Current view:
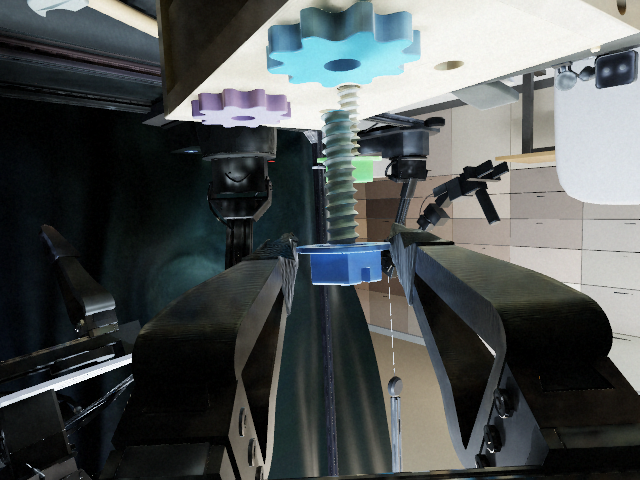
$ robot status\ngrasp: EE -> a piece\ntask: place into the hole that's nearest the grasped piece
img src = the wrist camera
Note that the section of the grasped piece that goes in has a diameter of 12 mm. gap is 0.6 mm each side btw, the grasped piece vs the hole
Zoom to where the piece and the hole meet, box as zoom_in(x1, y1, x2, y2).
zoom_in(210, 20, 430, 240)
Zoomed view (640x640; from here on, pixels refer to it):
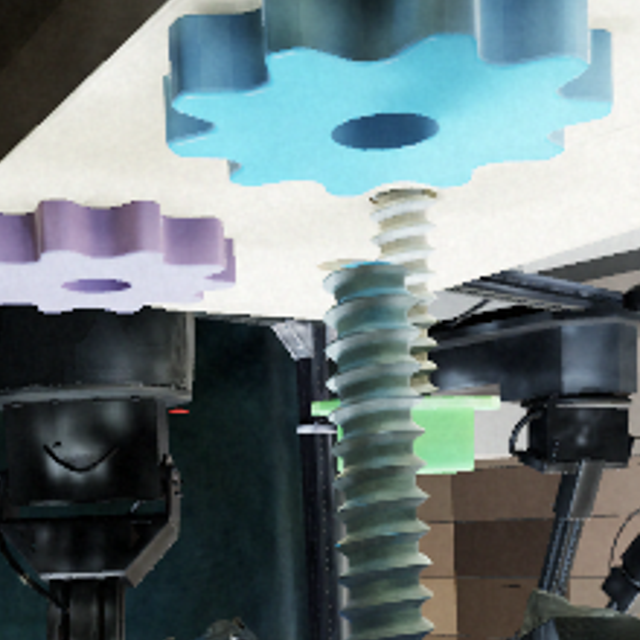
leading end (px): (365, 271)
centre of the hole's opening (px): (384, 133)
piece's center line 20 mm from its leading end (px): (373, 435)
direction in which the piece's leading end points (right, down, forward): [-0.05, -1.00, -0.03]
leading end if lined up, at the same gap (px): (390, 273)
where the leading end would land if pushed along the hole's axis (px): (359, 129)
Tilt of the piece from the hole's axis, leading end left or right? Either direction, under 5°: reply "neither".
neither
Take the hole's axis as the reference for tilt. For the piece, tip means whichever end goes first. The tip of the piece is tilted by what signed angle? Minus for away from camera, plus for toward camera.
-4°
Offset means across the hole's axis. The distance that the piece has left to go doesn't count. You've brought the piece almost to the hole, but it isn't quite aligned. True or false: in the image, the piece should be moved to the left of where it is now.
False
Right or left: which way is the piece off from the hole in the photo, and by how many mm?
Left, 3 mm
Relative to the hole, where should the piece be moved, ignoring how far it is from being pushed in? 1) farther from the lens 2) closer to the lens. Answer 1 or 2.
1
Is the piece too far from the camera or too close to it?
Too close to the camera, by 2 mm.
